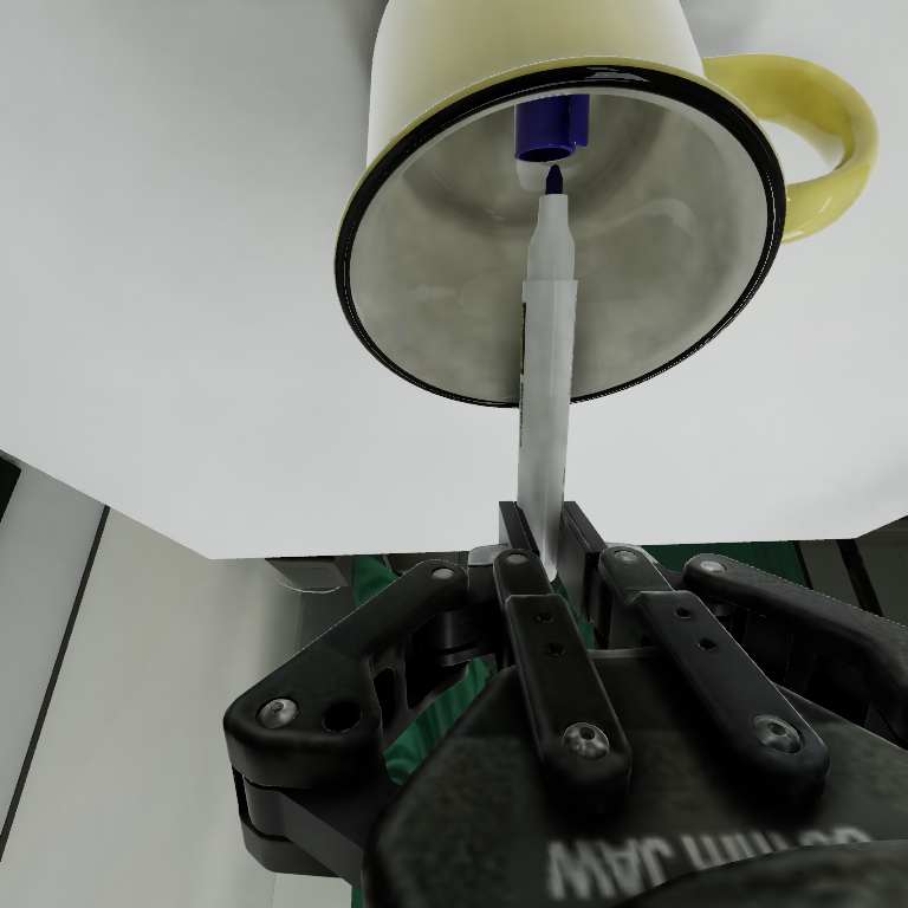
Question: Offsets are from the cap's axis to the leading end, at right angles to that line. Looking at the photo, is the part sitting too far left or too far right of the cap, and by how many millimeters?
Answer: Too far right, 2.8 mm

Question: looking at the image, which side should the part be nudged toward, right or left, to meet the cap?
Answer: left

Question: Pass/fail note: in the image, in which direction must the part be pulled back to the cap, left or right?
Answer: Left
